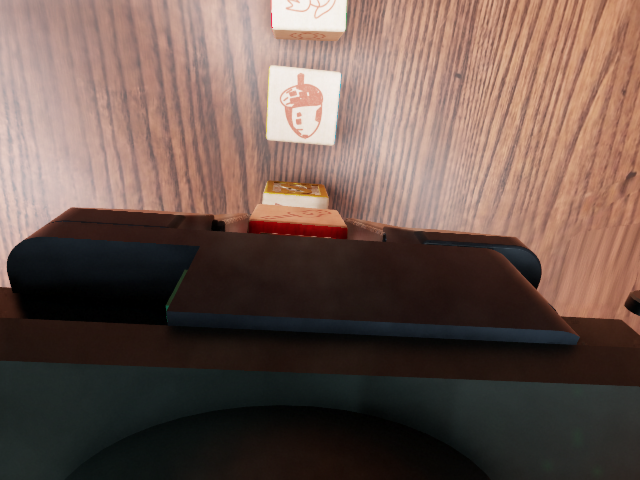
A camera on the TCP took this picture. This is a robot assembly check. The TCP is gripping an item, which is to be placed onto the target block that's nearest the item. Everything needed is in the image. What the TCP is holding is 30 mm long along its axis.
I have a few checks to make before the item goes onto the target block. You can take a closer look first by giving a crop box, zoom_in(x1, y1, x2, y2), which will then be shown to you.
zoom_in(220, 130, 400, 310)
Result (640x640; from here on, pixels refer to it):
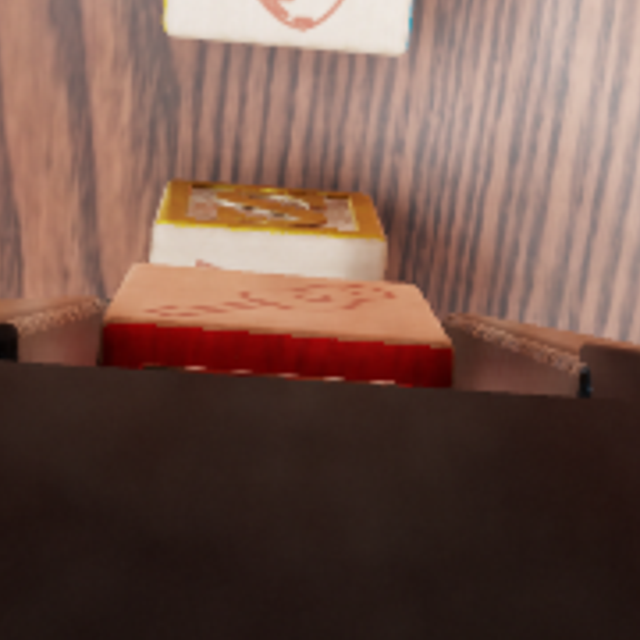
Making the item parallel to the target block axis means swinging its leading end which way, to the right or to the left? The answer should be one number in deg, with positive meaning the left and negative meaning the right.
0
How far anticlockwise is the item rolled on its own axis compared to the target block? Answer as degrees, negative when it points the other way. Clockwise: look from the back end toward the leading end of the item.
-1
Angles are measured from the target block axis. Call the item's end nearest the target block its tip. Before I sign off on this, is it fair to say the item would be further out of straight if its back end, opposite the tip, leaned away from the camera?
No
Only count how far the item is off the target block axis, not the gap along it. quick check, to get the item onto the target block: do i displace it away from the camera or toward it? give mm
away from the camera, 4 mm
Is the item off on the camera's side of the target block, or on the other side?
the camera's side
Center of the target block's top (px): (263, 344)
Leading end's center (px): (265, 412)
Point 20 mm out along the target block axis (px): (263, 395)
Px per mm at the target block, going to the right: 7.8
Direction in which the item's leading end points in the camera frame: [-0.06, -0.24, 0.97]
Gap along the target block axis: 36 mm
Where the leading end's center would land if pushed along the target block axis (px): (264, 316)
